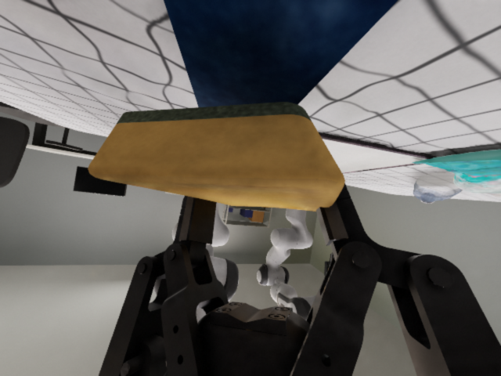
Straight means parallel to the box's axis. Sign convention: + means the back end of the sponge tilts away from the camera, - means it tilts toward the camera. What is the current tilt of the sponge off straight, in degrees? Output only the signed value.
-9.5
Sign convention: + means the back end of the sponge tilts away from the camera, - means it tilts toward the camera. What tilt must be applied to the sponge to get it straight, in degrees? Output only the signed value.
+9.5
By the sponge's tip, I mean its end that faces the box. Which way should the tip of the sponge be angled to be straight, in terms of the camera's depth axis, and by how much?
Toward the camera, 9.5°
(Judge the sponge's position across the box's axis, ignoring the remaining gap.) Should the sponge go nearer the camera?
Yes
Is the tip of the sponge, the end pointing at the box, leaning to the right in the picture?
No
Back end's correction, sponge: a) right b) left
b
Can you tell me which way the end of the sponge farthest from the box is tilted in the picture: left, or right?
Right
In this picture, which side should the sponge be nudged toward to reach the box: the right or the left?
It should be nudged toward the left.
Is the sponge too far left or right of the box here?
right
